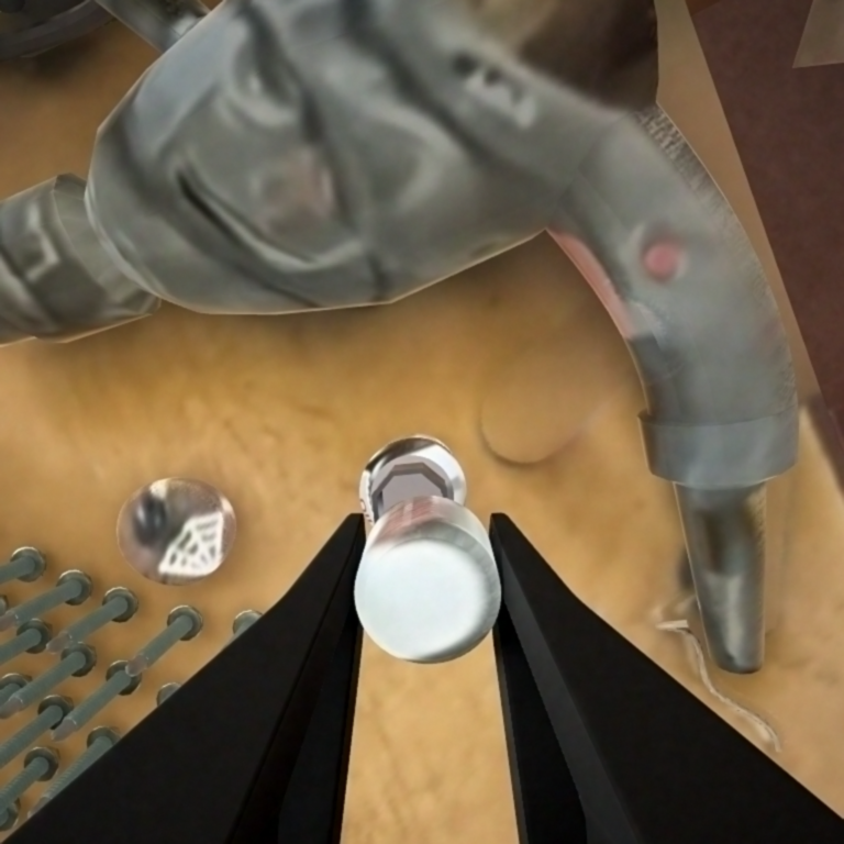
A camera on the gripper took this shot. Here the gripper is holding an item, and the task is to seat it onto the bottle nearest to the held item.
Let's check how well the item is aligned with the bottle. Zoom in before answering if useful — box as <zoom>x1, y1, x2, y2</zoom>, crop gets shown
<zoom>290, 370, 560, 640</zoom>
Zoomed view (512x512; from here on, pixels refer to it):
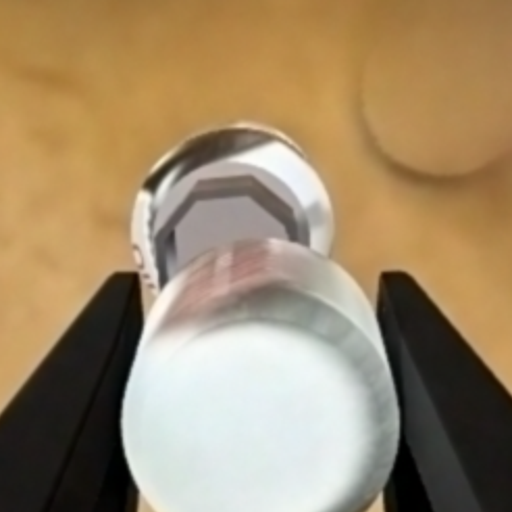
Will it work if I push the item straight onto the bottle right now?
No. Swing the item's rear end 4.1 degrees toward the top of the picture, pivoting on its leading end. Shift the item 5 mm to the left and 5 mm toward the top of the picture. Then slide it straight on.
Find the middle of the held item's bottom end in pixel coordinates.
(261, 356)
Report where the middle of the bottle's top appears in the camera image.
(228, 260)
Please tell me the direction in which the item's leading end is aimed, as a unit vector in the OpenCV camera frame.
[0.02, -0.09, 1.00]
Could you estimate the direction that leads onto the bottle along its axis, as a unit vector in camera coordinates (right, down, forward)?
[0.01, -0.02, 1.00]
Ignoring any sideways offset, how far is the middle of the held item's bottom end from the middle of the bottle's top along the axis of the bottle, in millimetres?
Unclear when looking along the axis: probably 20 to 35 mm. A side view would help.
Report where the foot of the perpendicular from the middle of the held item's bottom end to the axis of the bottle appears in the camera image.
(220, 307)
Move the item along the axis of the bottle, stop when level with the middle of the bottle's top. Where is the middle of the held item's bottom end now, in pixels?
(260, 298)
